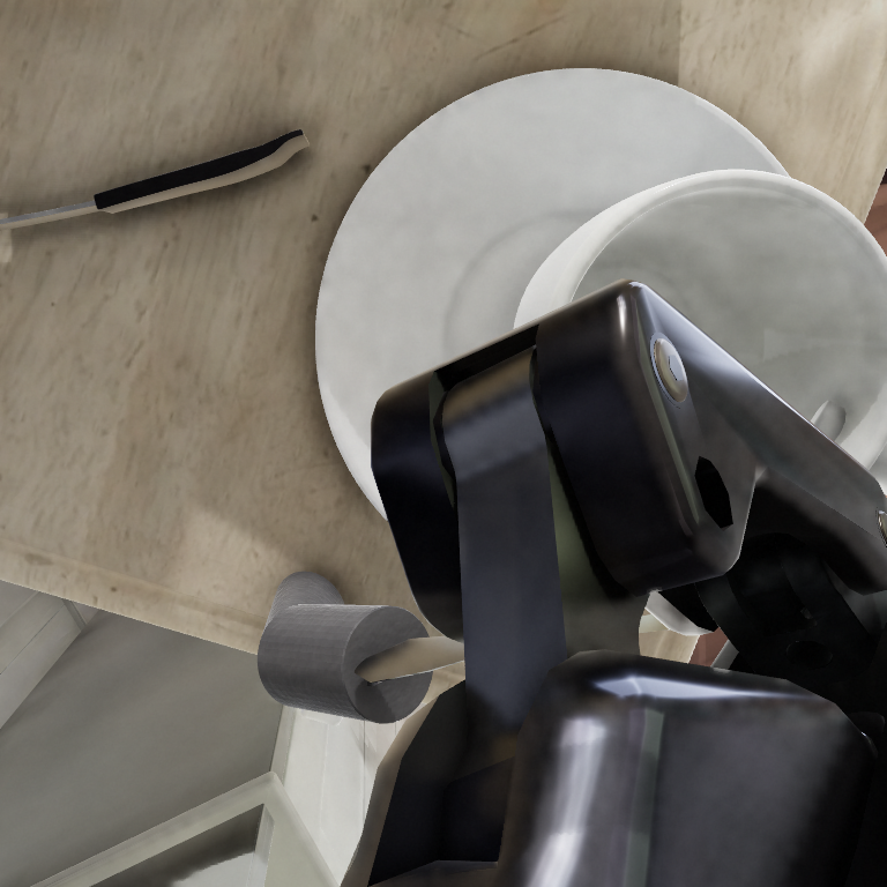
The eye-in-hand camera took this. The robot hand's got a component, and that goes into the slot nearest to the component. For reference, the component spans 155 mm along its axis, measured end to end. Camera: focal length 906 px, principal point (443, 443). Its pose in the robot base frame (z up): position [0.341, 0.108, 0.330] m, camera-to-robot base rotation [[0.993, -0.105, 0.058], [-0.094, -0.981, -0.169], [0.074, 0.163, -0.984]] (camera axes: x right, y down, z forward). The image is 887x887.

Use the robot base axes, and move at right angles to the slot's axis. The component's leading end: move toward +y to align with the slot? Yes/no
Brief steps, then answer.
Move toward the bottom of the picture ≈ -0.9 mm, along [-0.22, -0.90, 0.39]
Move further from the camera ≈ 12.2 mm, along [0.76, -0.40, -0.51]
y: -0.9 × -0.9 + 12.2 × -0.4 = -4.1 mm
Answer: no
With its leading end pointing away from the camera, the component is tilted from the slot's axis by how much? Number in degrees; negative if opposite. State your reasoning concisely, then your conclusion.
Leading end at (362, 664)
50 mm back along its center line: (472, 648)
If it were straight, that would be at (483, 677)
The difference has a component of 11.5 px nearer to the camera
At about 3.08 px/mm, that's 11.5 / 3.08 = 3.7 mm
Its back end leans asin(3.7 / 50) = 4° that way, so its leading end points further from the camera
Answer: 4
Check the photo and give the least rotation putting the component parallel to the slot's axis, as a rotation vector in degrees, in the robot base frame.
[7, 1, -5]
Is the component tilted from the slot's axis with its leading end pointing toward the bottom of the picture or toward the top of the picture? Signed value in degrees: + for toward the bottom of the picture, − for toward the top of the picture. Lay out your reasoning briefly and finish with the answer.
Leading end at (362, 664)
50 mm back along its center line: (472, 648)
If it were straight, that would be at (483, 677)
The difference has a component of 27.6 px toward the top of the picture
At about 4.29 px/mm, that's 27.6 / 4.29 = 6.4 mm
Its back end leans asin(6.4 / 50) = 7° that way, so its leading end points toward the bottom of the picture
Answer: 7
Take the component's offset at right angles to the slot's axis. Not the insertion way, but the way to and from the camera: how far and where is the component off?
12.2 mm too close to the camera
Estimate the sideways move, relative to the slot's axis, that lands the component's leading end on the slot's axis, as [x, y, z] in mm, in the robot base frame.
[9.5, -4.1, -6.5]
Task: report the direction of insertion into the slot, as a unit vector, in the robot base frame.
[-0.61, -0.19, -0.77]
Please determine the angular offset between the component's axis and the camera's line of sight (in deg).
32
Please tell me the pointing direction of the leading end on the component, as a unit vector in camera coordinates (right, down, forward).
[-0.60, 0.26, 0.76]
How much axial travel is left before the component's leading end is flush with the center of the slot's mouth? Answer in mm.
3.4 mm
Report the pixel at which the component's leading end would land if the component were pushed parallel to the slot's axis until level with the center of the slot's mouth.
(355, 663)
